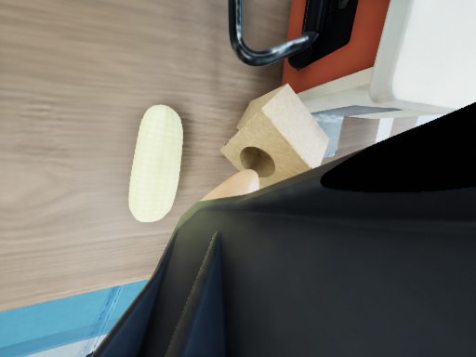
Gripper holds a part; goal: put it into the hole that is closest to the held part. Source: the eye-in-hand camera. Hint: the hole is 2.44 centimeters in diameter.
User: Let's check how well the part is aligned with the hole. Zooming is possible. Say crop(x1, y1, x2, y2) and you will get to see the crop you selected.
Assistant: crop(210, 140, 310, 240)
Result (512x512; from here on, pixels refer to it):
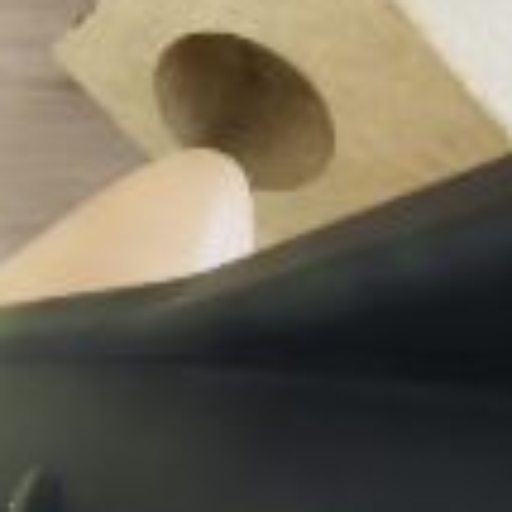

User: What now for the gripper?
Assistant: Swing the part's rear end 4 degrees left and 9 degrees to the near side, pivoting on its leading end. Move the part 1.2 mm left and 5.3 mm to the far side. Then guide it straight in.
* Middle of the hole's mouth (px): [239, 117]
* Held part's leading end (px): [221, 159]
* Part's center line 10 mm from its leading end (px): [178, 232]
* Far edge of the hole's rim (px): [203, 167]
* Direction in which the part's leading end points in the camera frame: [0.49, -0.77, 0.41]
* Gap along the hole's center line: 11.1 mm
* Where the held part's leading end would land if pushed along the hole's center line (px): [265, 98]
